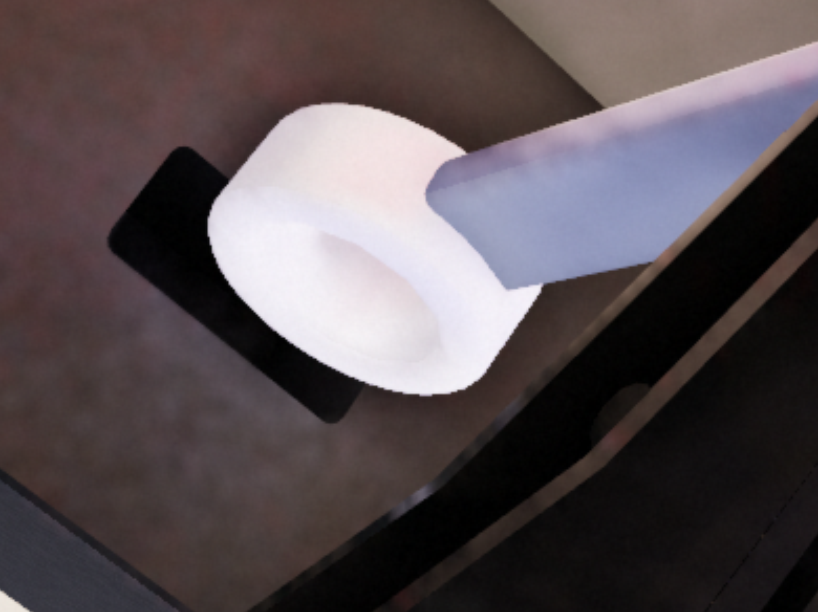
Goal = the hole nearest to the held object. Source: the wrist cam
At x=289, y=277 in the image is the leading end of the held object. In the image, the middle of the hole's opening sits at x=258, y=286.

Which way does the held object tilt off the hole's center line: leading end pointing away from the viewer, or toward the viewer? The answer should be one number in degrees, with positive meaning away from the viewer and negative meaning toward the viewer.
-4

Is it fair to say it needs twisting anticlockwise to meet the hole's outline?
Yes

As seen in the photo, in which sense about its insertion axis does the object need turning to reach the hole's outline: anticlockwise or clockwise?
anticlockwise

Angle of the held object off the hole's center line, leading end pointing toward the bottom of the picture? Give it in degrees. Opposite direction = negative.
4

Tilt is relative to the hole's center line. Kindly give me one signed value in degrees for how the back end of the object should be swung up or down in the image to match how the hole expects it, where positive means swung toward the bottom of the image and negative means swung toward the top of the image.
+4°

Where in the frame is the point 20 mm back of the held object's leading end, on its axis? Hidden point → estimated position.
x=500, y=221

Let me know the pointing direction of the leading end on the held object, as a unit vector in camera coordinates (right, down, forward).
[-0.62, 0.23, 0.75]

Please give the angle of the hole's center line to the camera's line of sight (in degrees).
28°

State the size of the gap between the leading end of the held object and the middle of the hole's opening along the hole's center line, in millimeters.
4 mm

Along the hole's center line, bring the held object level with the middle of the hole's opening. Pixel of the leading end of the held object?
x=259, y=281
